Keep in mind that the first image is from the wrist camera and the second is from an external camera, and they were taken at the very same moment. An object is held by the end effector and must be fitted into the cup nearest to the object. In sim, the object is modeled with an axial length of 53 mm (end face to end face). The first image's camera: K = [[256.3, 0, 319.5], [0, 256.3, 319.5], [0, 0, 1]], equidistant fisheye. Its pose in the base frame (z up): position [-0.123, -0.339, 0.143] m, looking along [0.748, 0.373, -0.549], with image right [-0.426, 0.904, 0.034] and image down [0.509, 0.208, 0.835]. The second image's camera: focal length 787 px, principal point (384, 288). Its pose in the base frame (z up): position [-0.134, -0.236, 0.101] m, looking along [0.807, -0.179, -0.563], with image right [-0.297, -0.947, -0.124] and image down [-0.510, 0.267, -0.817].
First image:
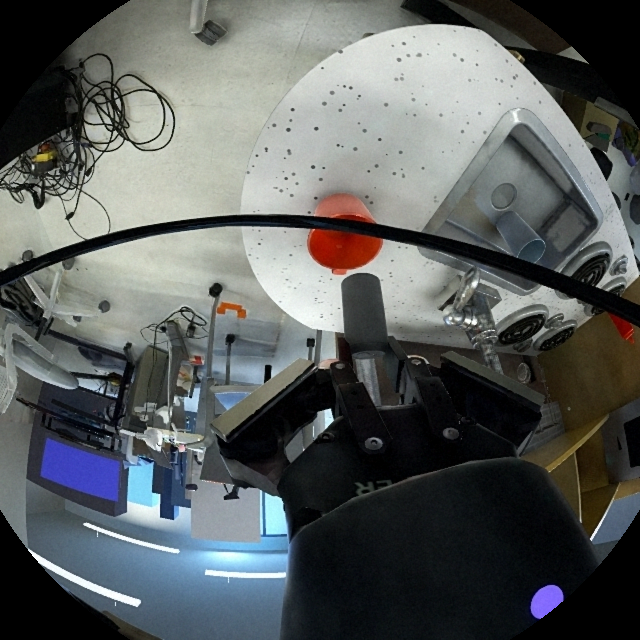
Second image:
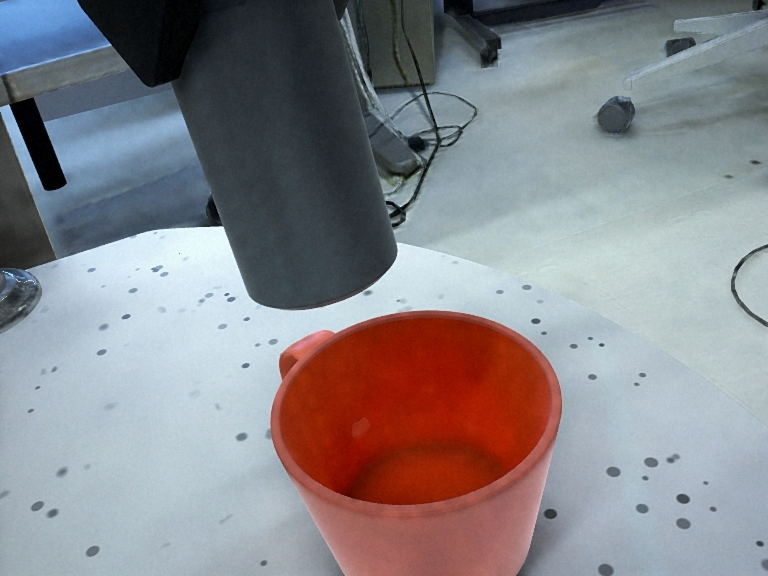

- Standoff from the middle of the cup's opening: 29 mm
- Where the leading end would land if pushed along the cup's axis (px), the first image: (355, 254)
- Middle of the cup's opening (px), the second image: (413, 395)
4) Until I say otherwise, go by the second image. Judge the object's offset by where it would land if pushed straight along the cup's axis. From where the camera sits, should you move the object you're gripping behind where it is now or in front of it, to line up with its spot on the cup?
In front
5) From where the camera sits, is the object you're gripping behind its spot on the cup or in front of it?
Behind
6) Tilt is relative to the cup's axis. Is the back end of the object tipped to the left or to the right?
left
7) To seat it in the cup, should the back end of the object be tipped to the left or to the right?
right
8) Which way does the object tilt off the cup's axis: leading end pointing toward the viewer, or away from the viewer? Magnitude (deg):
Toward, 9°
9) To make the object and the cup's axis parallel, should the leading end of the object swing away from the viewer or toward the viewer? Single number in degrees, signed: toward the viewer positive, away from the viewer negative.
-9
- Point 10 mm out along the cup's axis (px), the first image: (347, 253)
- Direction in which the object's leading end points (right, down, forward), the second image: [0.24, 0.87, 0.43]
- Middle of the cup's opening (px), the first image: (345, 244)
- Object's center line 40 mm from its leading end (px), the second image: (256, 55)
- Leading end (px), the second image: (325, 277)
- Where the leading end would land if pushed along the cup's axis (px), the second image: (349, 395)
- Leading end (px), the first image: (360, 281)
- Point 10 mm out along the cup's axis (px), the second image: (407, 356)
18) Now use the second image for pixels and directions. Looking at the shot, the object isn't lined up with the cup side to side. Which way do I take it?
Right
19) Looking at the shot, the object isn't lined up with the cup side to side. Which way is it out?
Left
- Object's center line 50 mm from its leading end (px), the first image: (367, 350)
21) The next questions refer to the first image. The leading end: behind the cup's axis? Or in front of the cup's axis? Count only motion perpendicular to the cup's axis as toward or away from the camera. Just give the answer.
Behind
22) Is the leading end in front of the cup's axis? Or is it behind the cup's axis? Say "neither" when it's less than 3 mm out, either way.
Behind
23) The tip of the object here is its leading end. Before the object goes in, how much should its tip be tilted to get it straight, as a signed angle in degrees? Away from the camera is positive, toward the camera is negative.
+10°
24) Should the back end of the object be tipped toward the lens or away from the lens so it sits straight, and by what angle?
Toward the lens, 10°
